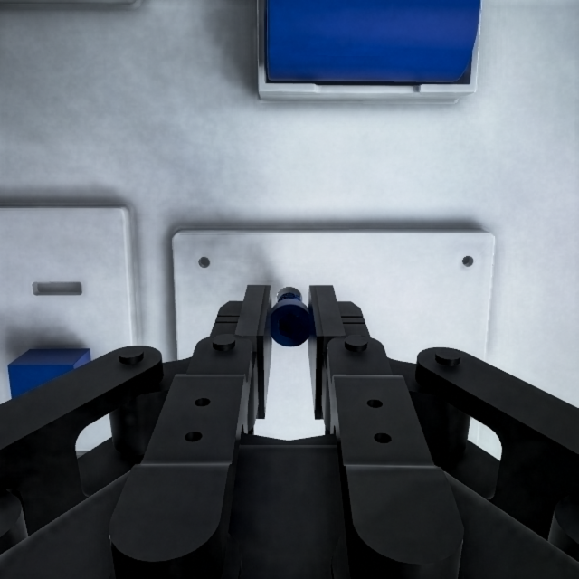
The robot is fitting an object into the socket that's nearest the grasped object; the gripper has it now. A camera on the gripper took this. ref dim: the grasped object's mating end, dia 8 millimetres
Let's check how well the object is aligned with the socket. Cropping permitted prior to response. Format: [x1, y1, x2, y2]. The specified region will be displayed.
[230, 250, 330, 350]
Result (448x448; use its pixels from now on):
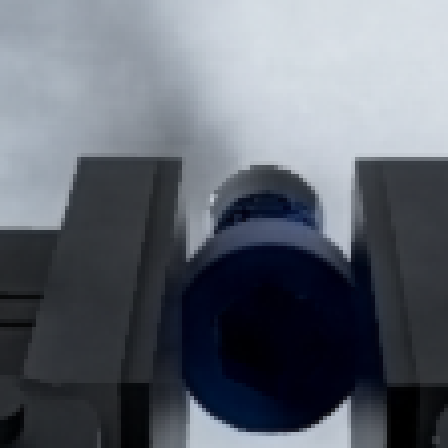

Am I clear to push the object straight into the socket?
Yes. It's lined up and straight, so slide it straight in.

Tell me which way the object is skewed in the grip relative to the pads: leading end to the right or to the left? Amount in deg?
Left, 0.9 degrees
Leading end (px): (266, 244)
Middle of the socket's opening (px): (264, 222)
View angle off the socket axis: 13.5 degrees

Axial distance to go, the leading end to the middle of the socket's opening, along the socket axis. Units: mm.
Can't tell exactly from nearly end-on: about 0 to 20 mm. A look from the side would help.
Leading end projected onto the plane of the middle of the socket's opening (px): (263, 217)
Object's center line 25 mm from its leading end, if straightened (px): (274, 338)
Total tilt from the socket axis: 1.8 degrees
